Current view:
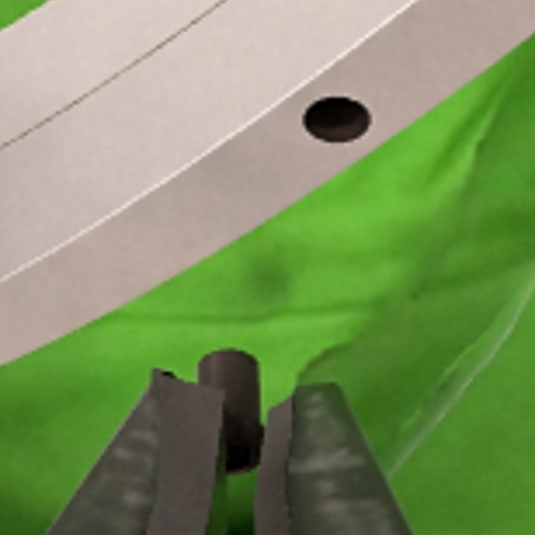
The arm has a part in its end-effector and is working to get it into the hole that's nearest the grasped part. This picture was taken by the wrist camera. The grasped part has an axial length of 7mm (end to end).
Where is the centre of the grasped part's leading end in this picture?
(228, 368)

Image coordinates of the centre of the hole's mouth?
(337, 120)

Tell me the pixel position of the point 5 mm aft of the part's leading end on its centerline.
(230, 430)

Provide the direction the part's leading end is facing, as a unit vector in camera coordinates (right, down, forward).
[-0.04, -0.66, 0.75]

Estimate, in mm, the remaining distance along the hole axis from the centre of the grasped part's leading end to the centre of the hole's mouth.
9 mm

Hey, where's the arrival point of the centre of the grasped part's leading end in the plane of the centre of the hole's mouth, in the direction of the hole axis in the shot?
(233, 260)

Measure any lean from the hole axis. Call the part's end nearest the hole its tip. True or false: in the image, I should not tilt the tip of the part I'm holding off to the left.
True

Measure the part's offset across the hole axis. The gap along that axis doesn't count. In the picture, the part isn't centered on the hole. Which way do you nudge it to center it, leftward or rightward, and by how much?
Rightward, 7 mm

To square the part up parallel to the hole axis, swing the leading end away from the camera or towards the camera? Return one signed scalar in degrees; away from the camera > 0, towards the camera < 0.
-0.8

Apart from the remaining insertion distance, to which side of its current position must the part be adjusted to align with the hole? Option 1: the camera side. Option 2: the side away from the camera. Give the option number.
1

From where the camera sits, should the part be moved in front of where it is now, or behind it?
in front
